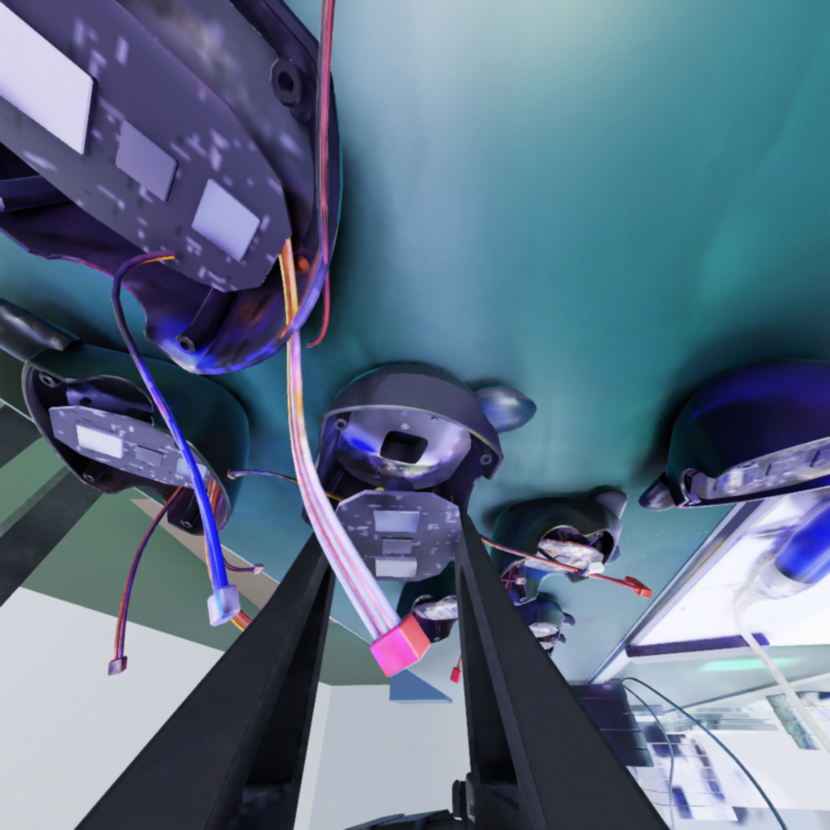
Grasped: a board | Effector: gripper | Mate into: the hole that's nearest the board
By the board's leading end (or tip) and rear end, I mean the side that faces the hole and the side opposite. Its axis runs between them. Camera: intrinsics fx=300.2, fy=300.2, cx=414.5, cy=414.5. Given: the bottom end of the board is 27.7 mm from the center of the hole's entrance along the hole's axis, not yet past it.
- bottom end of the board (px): (399, 485)
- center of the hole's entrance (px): (403, 448)
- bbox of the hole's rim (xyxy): [377, 428, 431, 465]
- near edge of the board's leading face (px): (399, 476)
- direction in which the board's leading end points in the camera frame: [0.00, -0.68, 0.74]
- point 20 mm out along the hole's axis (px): (401, 482)
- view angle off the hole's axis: 49 degrees
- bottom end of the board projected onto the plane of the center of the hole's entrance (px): (402, 435)
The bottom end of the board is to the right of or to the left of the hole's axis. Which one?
left
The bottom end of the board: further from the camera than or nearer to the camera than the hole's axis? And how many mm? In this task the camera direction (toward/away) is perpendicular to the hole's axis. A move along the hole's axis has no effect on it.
nearer, 9.0 mm
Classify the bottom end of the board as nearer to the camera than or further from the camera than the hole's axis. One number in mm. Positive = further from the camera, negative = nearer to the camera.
-9.0
